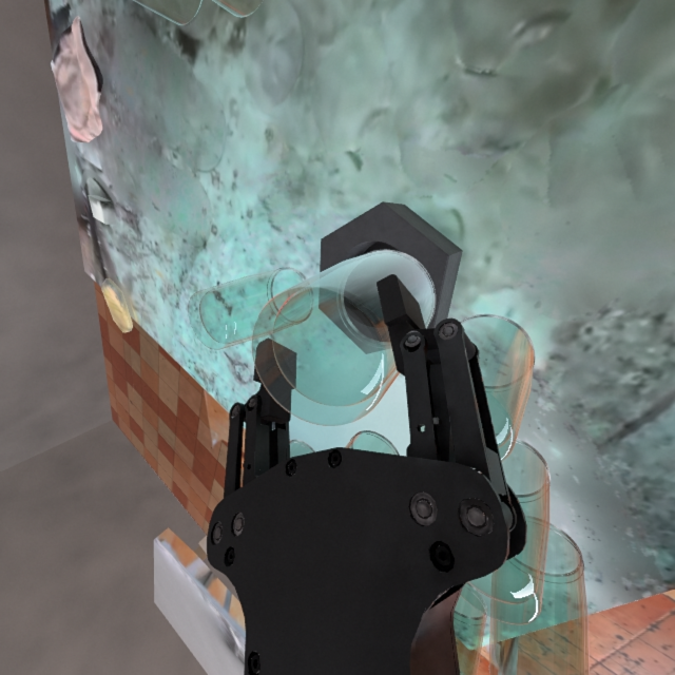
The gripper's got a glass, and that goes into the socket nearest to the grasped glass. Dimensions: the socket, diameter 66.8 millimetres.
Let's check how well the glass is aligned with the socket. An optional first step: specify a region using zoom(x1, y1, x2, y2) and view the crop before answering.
zoom(170, 110, 560, 500)
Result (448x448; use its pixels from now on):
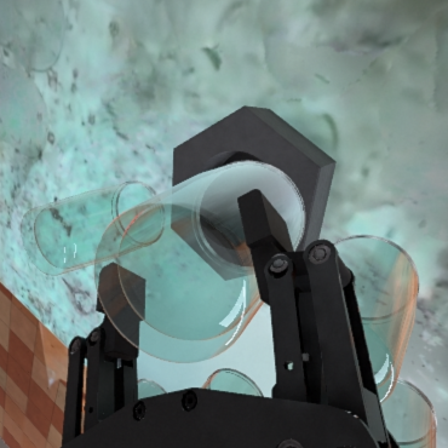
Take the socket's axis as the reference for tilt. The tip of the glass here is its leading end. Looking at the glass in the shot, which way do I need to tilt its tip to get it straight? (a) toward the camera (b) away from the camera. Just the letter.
a
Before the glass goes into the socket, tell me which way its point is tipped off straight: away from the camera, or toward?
Away
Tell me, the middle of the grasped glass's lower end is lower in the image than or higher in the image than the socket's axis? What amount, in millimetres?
12.4 mm lower
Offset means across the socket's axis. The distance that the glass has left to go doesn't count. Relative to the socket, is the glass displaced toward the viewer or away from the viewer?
Toward the viewer
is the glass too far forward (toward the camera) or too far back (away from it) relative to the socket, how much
too far forward, 18.1 mm
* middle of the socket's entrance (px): (233, 202)
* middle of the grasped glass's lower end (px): (247, 218)
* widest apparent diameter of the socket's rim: 100 px
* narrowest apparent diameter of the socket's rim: 89 px
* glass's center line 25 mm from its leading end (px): (236, 227)
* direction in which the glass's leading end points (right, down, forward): [0.37, -0.31, 0.87]
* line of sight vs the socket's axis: 28°
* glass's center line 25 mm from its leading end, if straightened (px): (228, 228)
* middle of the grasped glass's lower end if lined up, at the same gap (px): (215, 209)
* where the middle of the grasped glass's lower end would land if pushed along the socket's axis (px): (263, 209)
